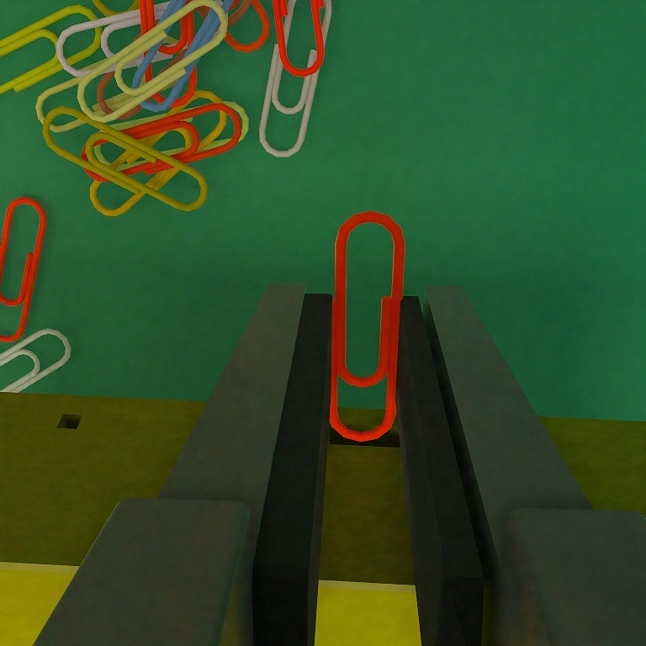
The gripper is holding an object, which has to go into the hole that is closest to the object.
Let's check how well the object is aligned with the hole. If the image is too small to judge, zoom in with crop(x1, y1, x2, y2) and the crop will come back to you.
crop(190, 210, 560, 580)
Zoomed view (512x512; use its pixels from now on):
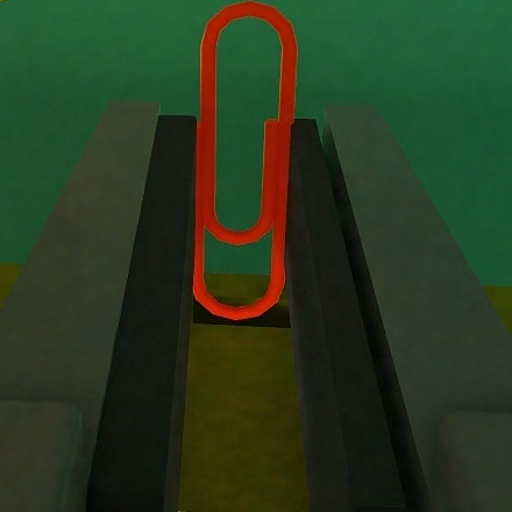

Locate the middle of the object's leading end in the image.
(236, 319)

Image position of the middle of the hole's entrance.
(247, 311)

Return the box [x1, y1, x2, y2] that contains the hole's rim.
[188, 295, 307, 328]

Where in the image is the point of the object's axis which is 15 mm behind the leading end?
(240, 157)

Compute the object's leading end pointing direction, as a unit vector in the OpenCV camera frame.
[0.00, 0.92, 0.40]

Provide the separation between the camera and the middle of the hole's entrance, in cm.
9.2 cm

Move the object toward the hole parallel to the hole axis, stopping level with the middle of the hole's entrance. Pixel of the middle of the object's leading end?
(235, 343)

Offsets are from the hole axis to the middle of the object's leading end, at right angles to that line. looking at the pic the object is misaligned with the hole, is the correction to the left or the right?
to the right

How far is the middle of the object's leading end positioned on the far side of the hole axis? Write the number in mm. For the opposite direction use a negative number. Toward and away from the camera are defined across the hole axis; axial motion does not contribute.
-4.0

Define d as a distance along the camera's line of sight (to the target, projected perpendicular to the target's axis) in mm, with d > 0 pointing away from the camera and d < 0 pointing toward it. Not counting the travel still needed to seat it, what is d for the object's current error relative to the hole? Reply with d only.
-4.0

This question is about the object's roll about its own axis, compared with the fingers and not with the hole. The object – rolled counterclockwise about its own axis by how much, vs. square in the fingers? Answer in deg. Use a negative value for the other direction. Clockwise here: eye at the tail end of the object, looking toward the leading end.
-1.0

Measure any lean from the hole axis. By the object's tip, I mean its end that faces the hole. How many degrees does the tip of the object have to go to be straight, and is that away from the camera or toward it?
11.5°, away from the camera
